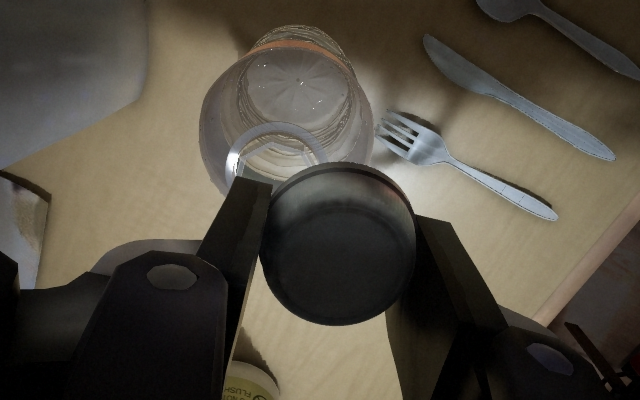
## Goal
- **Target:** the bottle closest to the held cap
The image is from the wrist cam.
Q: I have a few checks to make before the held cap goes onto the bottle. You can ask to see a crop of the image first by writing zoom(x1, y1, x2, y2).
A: zoom(190, 60, 500, 370)
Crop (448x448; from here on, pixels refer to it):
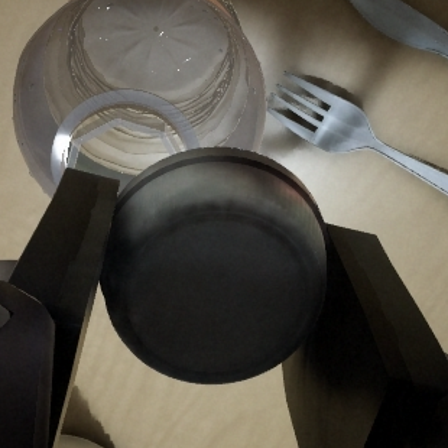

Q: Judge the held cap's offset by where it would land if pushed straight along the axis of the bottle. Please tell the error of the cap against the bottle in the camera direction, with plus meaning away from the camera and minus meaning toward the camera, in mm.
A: -7.7 mm

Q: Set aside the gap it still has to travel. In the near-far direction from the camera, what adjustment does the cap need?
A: Move it farther from the camera.
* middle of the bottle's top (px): (124, 179)
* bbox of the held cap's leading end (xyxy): [99, 146, 325, 347]
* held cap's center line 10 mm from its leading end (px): (215, 293)
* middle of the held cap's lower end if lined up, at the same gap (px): (101, 299)
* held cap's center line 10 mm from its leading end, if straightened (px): (216, 291)
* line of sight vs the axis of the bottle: 21°
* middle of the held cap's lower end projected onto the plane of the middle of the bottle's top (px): (200, 145)

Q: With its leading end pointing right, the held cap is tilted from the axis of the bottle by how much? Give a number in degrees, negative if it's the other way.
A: 1
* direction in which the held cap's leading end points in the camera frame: [0.00, -0.40, 0.91]
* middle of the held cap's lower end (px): (212, 253)

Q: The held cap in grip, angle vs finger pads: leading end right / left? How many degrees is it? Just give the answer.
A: 1° left
